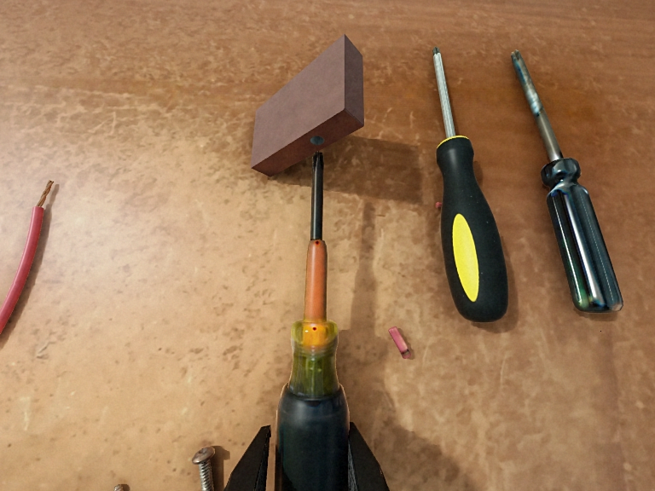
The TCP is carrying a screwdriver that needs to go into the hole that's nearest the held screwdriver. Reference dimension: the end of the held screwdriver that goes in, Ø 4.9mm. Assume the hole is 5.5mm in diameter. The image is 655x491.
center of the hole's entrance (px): (317, 140)
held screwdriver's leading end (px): (318, 152)
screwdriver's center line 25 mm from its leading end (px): (316, 210)
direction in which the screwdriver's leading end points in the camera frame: [0.02, -0.99, 0.15]
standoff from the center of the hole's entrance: 4.0 mm
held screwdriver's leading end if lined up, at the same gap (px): (316, 149)
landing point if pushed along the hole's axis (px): (318, 144)
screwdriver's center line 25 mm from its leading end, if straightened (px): (316, 208)
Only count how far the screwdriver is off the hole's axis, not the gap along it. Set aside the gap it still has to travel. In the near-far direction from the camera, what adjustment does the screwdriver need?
Move it nearer the camera.
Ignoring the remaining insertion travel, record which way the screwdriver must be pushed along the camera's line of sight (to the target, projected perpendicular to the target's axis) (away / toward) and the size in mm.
Toward, 2.2 mm
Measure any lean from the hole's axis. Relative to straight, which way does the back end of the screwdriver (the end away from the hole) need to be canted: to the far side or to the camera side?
Camera side
